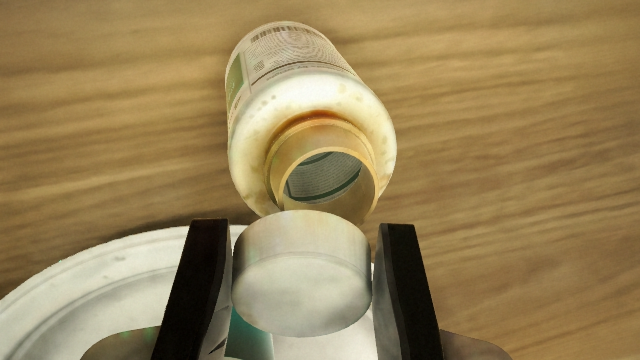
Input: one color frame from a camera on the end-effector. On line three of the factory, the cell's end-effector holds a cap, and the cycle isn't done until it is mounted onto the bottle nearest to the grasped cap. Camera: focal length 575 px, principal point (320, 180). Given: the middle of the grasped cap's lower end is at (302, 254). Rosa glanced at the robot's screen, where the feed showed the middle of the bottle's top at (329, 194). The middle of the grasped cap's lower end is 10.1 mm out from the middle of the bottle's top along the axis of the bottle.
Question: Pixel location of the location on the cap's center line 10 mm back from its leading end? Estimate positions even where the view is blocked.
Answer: (302, 295)
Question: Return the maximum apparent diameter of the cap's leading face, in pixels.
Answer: 137 px
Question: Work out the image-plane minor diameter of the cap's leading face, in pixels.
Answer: 89 px
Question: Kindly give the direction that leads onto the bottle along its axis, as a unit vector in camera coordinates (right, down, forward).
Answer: [-0.16, -0.42, 0.89]
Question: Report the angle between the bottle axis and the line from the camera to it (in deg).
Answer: 28 degrees
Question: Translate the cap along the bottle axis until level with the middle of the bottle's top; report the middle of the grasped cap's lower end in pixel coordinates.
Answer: (296, 230)
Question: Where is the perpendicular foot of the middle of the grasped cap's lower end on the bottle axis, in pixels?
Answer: (338, 217)
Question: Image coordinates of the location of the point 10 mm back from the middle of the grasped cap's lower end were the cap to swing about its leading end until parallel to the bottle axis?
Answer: (309, 283)
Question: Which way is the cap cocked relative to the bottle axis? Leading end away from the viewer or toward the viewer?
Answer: toward
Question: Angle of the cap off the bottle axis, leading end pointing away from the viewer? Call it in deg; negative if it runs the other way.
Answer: -15
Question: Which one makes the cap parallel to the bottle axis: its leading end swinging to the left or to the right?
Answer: left
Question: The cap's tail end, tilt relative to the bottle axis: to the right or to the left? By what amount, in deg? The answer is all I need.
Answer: left, 12 degrees
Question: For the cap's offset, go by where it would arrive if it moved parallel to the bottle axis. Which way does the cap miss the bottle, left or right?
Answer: left
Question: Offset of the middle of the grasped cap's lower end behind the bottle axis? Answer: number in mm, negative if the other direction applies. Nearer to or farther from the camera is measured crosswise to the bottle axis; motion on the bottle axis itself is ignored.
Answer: 6.0
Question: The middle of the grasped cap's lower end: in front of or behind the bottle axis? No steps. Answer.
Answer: behind
